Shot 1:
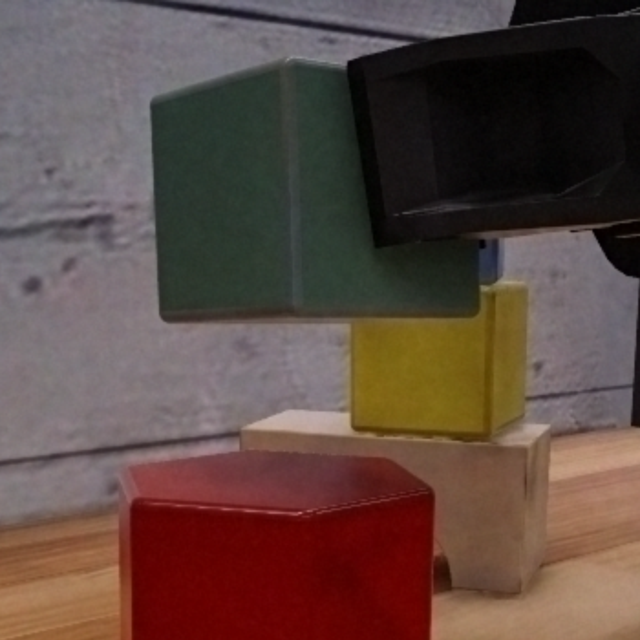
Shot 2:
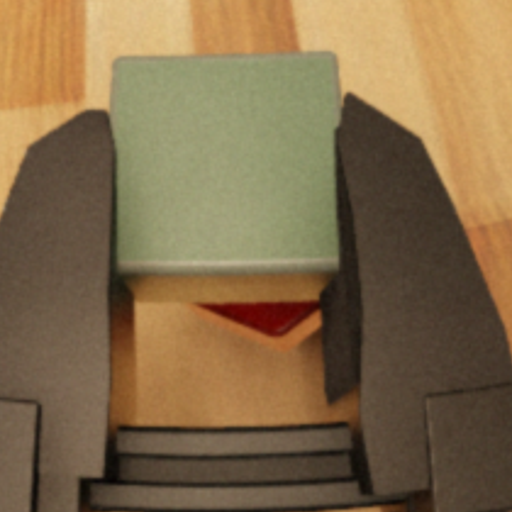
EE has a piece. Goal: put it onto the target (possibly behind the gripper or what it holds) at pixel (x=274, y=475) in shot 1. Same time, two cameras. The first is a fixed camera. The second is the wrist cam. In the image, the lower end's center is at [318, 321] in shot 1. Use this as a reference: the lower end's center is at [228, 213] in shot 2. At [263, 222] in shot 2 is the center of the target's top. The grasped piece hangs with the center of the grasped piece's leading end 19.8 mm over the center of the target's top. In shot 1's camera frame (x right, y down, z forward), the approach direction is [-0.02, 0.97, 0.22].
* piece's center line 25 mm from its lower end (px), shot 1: [314, 114]
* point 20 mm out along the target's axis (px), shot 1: [274, 318]
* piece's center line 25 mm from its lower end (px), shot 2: [222, 164]
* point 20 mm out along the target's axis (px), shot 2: [253, 189]
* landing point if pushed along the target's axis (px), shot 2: [241, 243]
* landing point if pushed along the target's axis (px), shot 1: [317, 477]
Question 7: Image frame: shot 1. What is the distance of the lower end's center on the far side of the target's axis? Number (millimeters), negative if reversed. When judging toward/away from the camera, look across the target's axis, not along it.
-1.0
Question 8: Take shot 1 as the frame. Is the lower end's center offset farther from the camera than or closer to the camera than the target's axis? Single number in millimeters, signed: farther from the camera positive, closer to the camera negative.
-1.0
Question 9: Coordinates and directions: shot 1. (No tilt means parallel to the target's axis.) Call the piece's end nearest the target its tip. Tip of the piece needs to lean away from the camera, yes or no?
Yes
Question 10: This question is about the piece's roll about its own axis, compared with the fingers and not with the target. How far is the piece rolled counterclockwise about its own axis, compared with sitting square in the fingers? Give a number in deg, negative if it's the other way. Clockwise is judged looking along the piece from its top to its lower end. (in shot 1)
-0.3
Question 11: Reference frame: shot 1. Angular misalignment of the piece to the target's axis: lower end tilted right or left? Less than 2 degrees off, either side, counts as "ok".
ok
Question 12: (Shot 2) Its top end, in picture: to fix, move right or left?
left
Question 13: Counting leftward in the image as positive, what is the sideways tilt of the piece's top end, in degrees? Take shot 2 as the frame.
-4.4°
